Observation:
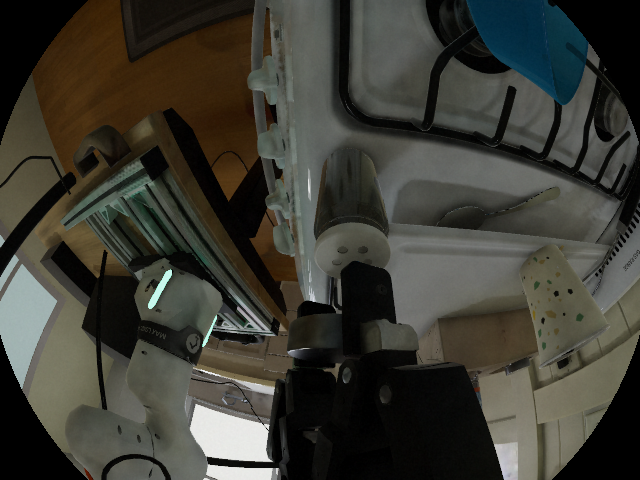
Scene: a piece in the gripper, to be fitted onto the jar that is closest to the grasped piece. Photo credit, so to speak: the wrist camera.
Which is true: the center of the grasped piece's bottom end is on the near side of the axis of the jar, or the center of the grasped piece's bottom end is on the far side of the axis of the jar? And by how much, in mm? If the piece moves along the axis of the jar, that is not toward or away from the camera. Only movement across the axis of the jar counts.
far side, 12.5 mm

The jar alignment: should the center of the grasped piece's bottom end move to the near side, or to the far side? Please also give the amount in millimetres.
near side, 12.5 mm

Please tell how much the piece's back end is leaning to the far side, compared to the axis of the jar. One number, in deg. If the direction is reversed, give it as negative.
7

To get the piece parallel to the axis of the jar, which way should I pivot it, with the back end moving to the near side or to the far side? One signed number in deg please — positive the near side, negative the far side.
7
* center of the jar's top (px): (352, 259)
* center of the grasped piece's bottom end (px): (336, 328)
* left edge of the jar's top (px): (313, 259)
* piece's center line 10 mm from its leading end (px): (335, 349)
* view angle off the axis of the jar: 50°
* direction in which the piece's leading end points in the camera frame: [0.06, -0.78, 0.62]

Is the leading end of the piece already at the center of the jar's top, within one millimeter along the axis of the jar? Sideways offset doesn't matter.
no
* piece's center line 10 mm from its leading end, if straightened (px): (335, 348)
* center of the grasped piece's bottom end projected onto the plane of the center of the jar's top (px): (338, 274)
